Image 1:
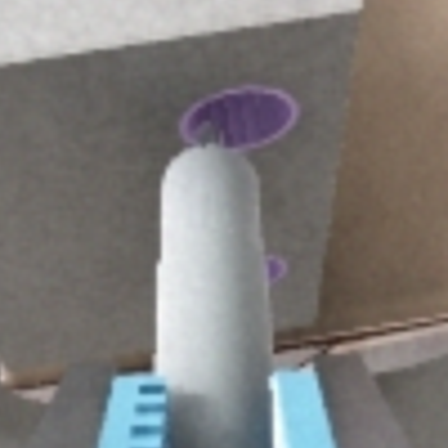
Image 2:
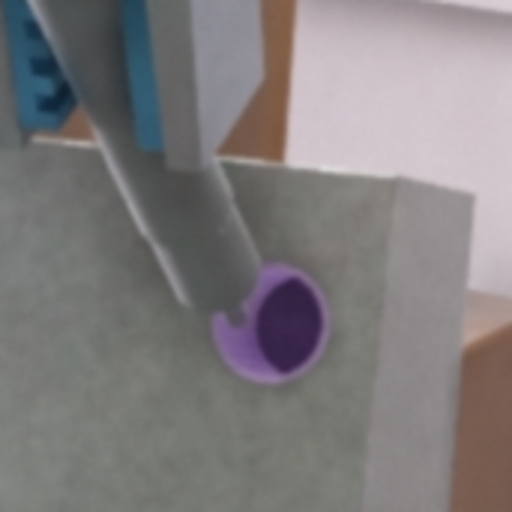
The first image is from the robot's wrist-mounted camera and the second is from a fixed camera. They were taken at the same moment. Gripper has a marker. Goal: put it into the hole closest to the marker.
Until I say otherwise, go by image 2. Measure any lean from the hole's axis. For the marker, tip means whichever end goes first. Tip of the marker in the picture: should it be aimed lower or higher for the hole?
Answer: higher

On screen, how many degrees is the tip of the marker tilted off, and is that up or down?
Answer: 29°, down

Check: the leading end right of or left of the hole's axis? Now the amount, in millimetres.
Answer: Left, 3.0 mm

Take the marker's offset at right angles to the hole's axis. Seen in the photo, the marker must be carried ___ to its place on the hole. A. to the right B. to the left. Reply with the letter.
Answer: A

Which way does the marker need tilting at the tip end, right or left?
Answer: Left

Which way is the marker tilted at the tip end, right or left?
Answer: Right
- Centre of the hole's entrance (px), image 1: [238, 121]
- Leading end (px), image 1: [209, 128]
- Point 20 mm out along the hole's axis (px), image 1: [270, 309]
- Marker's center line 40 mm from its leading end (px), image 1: [217, 421]
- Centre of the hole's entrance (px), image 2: [270, 322]
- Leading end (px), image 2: [240, 322]
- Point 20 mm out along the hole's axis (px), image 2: [225, 316]
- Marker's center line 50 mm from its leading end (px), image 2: [112, 52]
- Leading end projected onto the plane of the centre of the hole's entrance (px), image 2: [240, 322]
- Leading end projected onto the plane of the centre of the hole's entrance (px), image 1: [208, 127]

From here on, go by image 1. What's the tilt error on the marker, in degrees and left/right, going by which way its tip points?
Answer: 4° right
